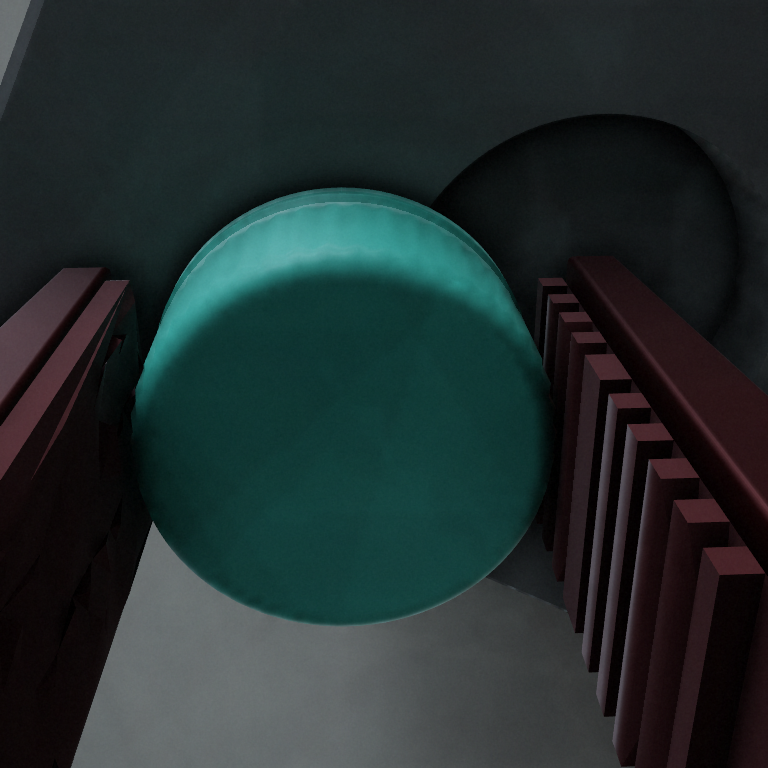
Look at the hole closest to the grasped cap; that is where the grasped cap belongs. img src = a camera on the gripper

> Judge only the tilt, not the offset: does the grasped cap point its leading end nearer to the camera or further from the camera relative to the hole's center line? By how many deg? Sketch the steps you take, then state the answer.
Leading end at (343, 369)
10 mm back along its center line: (345, 418)
If it were straight, that would be at (343, 420)
The difference has a component of 1.1 px nearer to the camera
At about 11.11 px/mm, that's 1.1 / 11.11 = 0.1 mm
Its tail end leans asin(0.1 / 10) = 1° that way, so its leading end points further from the camera
Final answer: Further, 1°

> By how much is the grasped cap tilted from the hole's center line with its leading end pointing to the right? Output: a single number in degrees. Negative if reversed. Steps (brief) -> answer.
Leading end at (343, 369)
10 mm back along its center line: (345, 418)
If it were straight, that would be at (343, 420)
The difference has a component of 1.8 px to the right
At about 12.21 px/mm, that's 1.8 / 12.21 = 0.1 mm
Its tail end leans asin(0.1 / 10) = 1° that way, so its leading end points to the left
Final answer: -1

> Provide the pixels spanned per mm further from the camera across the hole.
10.1

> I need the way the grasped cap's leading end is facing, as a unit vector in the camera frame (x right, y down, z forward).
[-0.05, -0.41, 0.91]

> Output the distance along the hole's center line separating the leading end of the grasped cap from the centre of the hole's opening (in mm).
0.8 mm

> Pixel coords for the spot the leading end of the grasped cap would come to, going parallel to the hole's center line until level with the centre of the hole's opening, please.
(343, 366)
